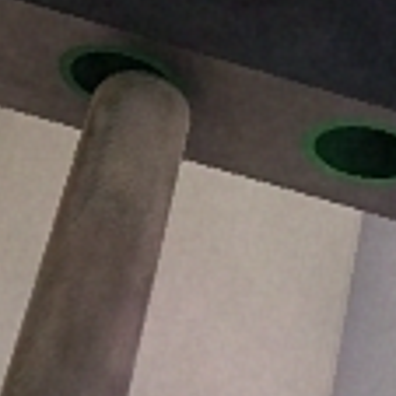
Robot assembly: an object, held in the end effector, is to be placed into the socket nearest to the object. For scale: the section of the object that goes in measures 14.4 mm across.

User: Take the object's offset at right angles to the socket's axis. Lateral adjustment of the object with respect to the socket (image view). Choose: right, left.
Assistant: Left
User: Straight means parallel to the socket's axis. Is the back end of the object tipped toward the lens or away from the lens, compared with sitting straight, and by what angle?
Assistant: Toward the lens, 14.1°
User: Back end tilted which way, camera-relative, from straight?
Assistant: Toward the camera.
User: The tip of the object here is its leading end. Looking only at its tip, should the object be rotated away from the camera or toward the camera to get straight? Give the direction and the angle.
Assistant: Toward the camera, 14.1°
